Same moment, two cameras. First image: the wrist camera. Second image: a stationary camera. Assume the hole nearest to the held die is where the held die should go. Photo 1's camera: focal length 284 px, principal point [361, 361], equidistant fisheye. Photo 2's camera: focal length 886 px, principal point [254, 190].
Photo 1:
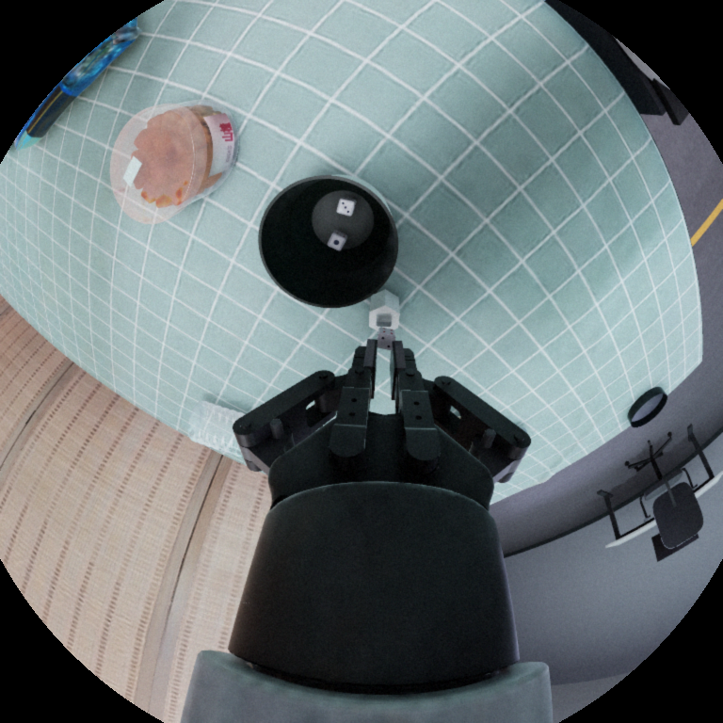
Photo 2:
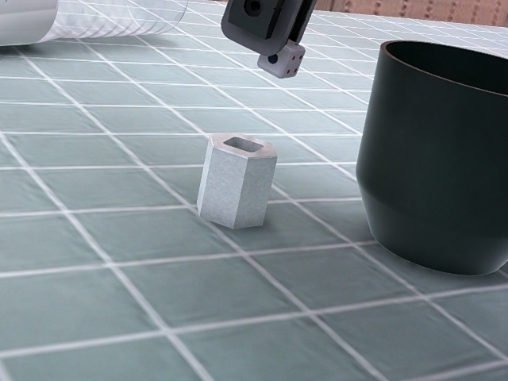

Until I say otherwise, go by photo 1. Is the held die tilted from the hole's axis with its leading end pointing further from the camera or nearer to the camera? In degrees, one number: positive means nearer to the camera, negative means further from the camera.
-9.5

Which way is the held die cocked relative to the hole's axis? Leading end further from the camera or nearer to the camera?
Further

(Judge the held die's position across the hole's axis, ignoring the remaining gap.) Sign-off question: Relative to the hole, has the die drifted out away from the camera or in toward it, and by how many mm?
In toward the camera, 6 mm

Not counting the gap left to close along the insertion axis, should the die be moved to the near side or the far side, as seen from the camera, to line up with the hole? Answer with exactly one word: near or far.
far

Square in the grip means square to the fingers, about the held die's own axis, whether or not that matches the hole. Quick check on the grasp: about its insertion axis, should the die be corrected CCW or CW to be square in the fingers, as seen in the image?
CCW

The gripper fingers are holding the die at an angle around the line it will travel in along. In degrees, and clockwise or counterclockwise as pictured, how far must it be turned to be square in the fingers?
10.8 degrees, counterclockwise

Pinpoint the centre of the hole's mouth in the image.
[384, 320]

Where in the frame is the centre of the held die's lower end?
[385, 334]

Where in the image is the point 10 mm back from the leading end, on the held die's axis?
[385, 341]

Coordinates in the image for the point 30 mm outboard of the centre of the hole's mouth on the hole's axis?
[383, 343]

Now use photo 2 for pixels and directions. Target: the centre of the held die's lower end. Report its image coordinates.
[275, 72]

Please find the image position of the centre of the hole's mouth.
[243, 144]

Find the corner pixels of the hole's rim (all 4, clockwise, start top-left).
[221, 143], [234, 136], [265, 145], [252, 153]

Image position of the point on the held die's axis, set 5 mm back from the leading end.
[280, 58]

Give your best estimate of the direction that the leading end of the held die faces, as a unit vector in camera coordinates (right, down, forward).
[-0.34, 0.85, 0.40]

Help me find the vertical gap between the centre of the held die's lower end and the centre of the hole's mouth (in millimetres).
29

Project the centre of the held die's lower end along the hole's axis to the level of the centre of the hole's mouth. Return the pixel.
[258, 150]

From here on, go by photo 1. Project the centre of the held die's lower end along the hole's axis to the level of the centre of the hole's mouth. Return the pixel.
[385, 313]
